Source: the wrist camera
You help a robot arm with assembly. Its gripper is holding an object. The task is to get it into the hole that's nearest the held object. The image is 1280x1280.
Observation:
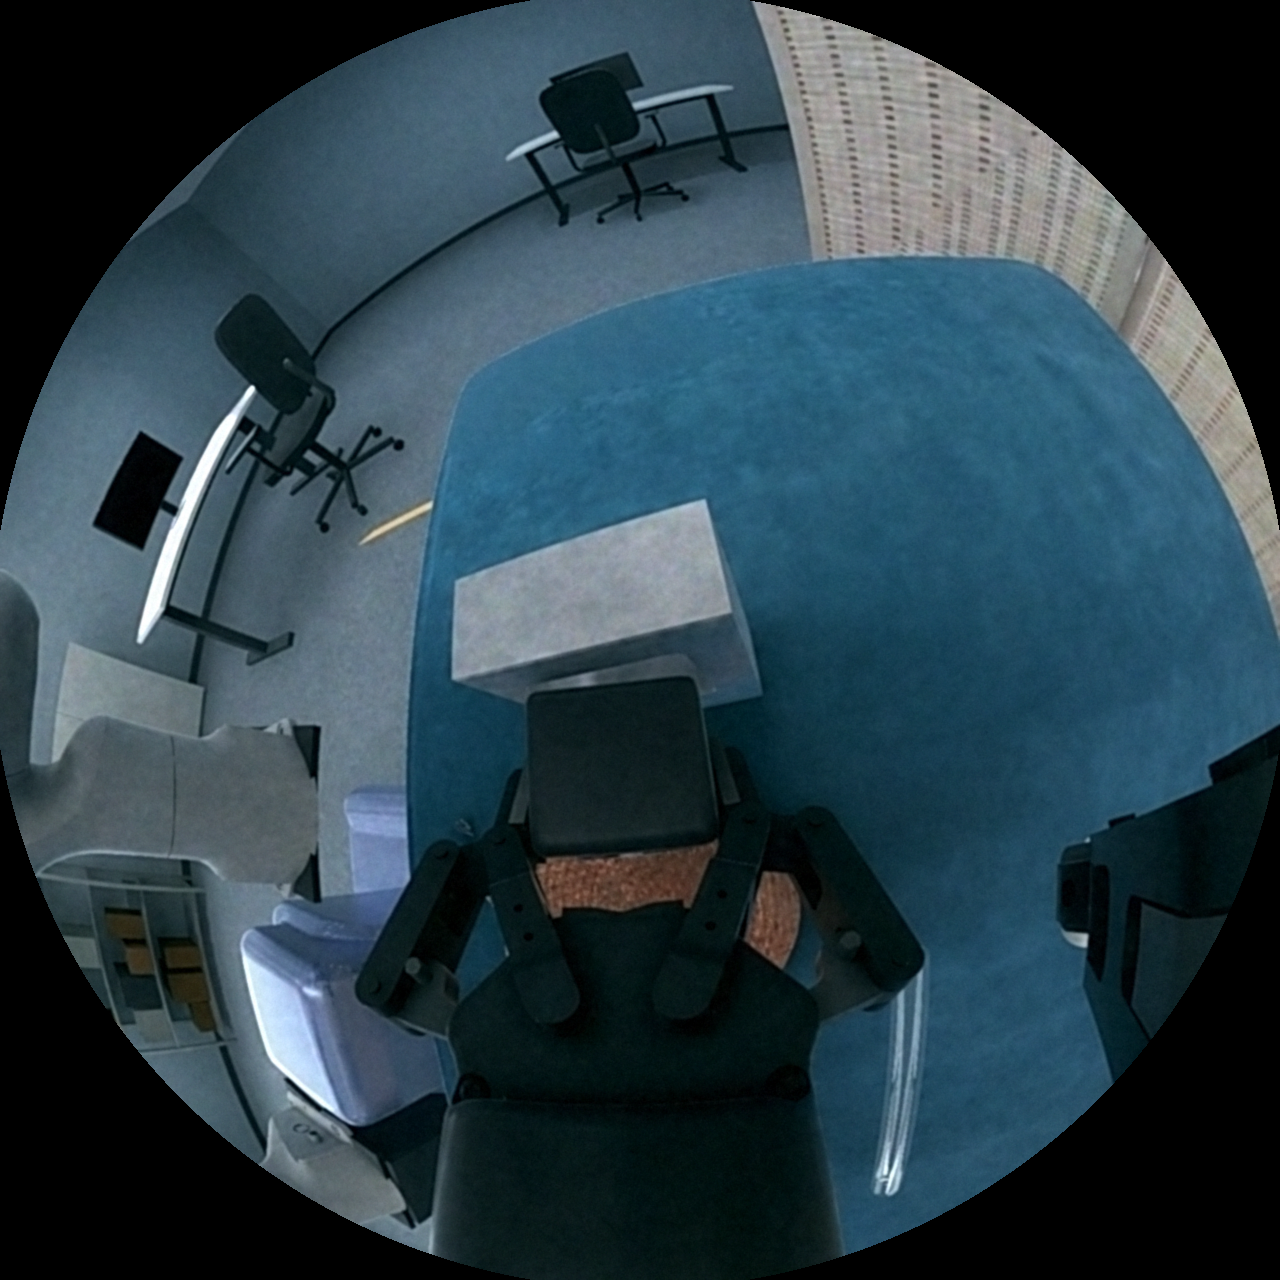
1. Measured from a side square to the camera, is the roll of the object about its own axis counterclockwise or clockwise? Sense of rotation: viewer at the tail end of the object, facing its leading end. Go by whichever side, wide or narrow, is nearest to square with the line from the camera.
counterclockwise
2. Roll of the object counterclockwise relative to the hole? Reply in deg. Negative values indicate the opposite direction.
-16
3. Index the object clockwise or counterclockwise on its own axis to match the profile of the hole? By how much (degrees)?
counterclockwise, 16°
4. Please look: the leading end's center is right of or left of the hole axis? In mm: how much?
left, 5.4 mm
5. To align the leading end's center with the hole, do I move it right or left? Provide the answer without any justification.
right
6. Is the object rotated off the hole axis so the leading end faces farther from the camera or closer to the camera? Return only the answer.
farther
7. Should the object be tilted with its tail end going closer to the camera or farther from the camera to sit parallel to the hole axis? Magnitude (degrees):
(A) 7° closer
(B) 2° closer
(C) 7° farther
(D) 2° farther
C
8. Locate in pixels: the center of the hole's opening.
(630, 690)
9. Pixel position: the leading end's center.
(618, 708)
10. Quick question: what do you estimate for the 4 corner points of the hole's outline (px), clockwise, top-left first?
(518, 687), (682, 651), (718, 691), (597, 715)
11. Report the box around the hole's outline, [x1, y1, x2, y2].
[518, 651, 718, 715]
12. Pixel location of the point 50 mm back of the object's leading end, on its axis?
(633, 837)
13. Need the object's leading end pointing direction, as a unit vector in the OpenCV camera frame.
[-0.12, -0.89, 0.45]
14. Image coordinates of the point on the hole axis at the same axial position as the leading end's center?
(632, 706)
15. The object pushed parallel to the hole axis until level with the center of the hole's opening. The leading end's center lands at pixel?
(616, 692)
